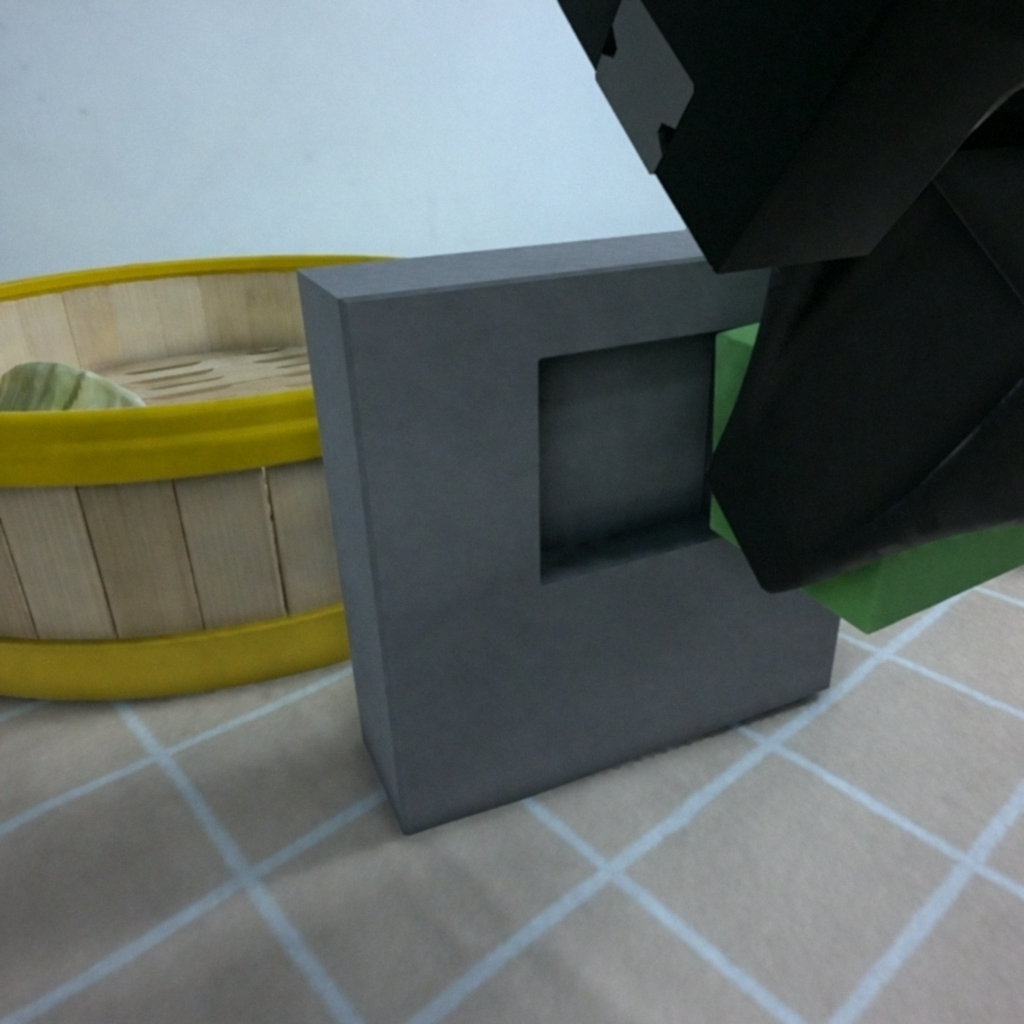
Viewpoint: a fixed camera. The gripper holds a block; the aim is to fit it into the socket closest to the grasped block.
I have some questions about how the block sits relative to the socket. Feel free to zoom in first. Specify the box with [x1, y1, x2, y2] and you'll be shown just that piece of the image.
[394, 140, 1024, 770]
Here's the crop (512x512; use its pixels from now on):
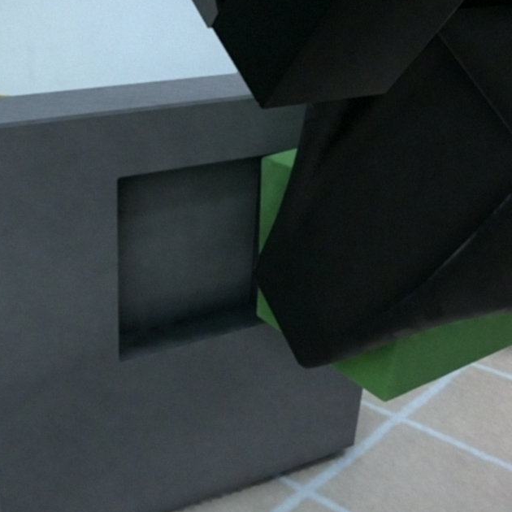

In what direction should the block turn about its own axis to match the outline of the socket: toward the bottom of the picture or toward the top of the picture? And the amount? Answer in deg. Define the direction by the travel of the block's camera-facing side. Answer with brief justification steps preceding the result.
Across its leading end, its midline runs from (322,291) to (333,136)
Matched to the socket, that would run from (316,293) to (339,135)
So it's rolled about 5° toward the bottom of the picture
So: 5° up

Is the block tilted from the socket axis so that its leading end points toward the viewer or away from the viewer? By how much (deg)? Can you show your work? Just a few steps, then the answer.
If it were straight, the block would be seen about 46° from end-on
It's seen about 48° from end-on
Its back end leans 48 - 46 = 2° away from the viewer, so its leading end points toward the viewer
So: 2° toward

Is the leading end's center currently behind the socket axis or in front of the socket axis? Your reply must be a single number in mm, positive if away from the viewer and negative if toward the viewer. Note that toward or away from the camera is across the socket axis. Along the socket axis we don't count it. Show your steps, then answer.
Leading end at (327,218), socket at (204,257)
Gap along the axis ≈ 8.2 mm
Pushed straight in, it lands at (300,208)
Its miss has a component of 61.8 px away from the viewer
Scale that way ≈ 3.66 px/mm
Offset = 61.8 / 3.66 = 16.9 mm
So: +16.9

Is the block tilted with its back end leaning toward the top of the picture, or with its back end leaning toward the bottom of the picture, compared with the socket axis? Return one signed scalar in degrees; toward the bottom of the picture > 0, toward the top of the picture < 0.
+1

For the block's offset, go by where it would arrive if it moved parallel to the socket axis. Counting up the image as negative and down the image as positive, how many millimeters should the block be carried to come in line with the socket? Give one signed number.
+17.4 mm

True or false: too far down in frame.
False

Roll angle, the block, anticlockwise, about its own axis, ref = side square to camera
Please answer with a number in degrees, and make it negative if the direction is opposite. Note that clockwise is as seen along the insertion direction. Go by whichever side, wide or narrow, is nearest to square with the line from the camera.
+32
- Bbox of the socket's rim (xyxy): [114, 150, 292, 362]
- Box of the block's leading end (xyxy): [255, 118, 402, 315]
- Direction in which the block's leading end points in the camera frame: [-0.43, -0.41, 0.80]
